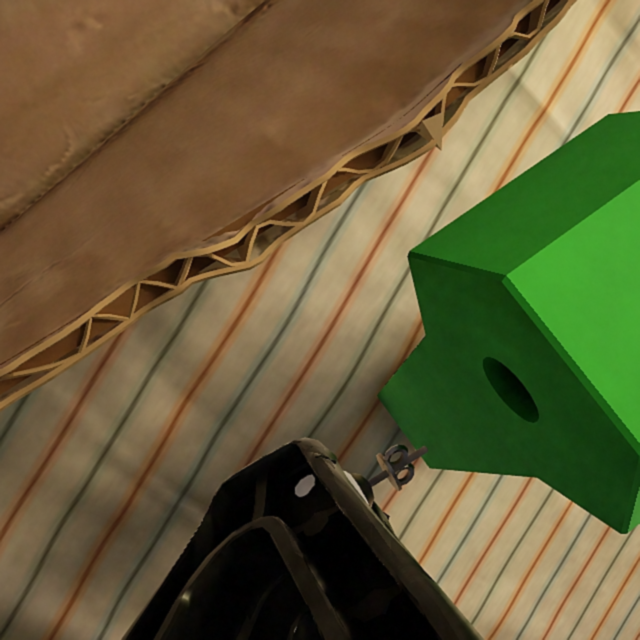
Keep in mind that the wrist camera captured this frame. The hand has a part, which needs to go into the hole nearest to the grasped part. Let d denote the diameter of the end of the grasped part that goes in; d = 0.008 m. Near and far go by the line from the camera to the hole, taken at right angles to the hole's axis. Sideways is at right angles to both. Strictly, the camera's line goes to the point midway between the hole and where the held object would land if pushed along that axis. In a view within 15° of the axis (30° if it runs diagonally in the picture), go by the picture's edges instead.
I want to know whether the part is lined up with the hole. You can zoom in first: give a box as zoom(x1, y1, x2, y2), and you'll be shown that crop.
zoom(320, 310, 600, 590)
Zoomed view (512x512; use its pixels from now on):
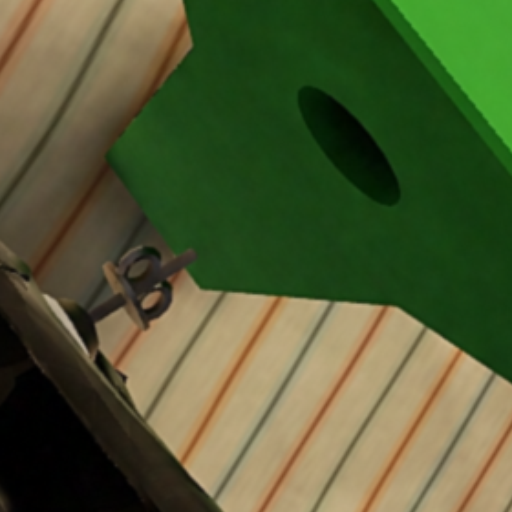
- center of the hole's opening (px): (347, 146)
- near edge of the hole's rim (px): (367, 130)
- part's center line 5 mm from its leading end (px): (130, 293)
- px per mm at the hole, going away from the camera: 5.3
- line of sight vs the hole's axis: 71.3 degrees
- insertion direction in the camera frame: [0.81, -0.56, 0.17]
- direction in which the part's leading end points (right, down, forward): [0.86, -0.49, 0.17]
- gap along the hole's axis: 10.8 mm
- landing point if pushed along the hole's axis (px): (327, 153)
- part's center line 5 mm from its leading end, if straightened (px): (133, 299)
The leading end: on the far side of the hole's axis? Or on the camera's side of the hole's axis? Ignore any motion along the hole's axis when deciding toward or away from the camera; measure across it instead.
far side
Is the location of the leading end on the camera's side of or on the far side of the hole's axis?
far side
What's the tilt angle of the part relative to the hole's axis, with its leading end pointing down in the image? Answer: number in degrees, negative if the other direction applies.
4.6
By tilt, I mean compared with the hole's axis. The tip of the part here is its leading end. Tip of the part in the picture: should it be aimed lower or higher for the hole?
higher
